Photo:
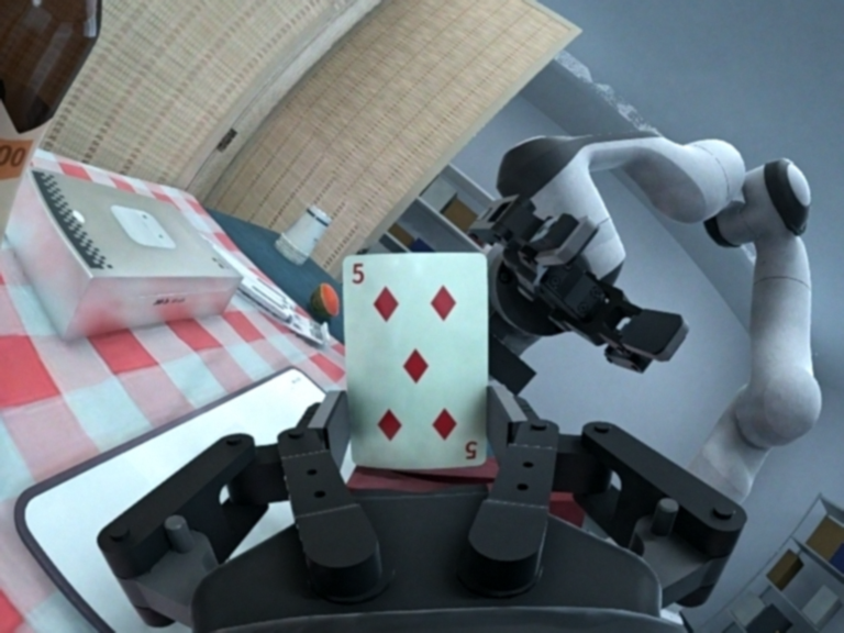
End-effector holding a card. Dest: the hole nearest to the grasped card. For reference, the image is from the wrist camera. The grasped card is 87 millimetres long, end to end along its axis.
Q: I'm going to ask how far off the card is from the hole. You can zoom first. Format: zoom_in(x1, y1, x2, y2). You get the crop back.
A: zoom_in(210, 160, 640, 590)
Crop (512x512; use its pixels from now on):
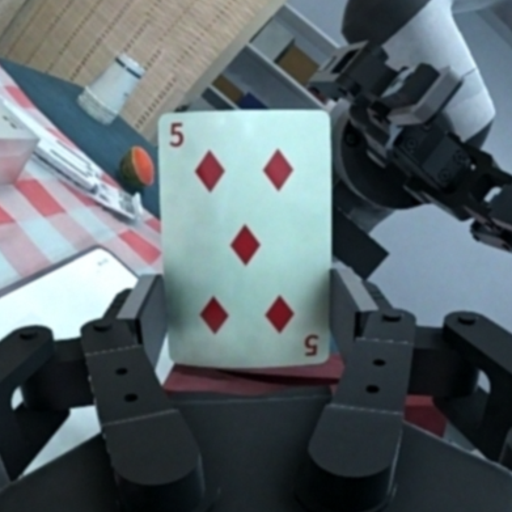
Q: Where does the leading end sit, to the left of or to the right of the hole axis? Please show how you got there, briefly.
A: Leading end at (248, 365), hole at (300, 380)
Gap along the axis ≈ 5.8 mm
Pushed straight in, it lands at (246, 380)
Its miss has a component of 53.6 px to the left
Scale that way ≈ 2.83 px/mm
Offset = 53.6 / 2.83 = 18.9 mm
So: Left
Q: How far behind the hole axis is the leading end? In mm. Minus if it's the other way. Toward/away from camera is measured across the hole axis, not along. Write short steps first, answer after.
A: Leading end at (248, 365), hole at (300, 380)
Gap along the axis ≈ 5.8 mm
Pushed straight in, it lands at (246, 380)
Its miss has a component of 5.0 px toward the viewer
Scale that way ≈ 1.09 px/mm
Offset = 5.0 / 1.09 = 4.6 mm
So: -4.6
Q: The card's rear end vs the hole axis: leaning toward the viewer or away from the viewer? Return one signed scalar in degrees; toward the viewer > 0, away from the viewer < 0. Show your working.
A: If it were straight, the card would be seen about 68° from end-on
It's seen about 65° from end-on
Its rear end leans 68 - 65 = 3° toward the viewer, so its leading end points away from the viewer
So: 3
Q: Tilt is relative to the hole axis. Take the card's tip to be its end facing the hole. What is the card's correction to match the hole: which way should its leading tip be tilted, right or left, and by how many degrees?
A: Left, 5 degrees
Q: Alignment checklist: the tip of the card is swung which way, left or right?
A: right
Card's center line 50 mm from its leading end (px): (245, 224)
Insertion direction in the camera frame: [-0.08, 1.00, -0.01]
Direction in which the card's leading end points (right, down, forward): [0.02, 1.00, 0.05]
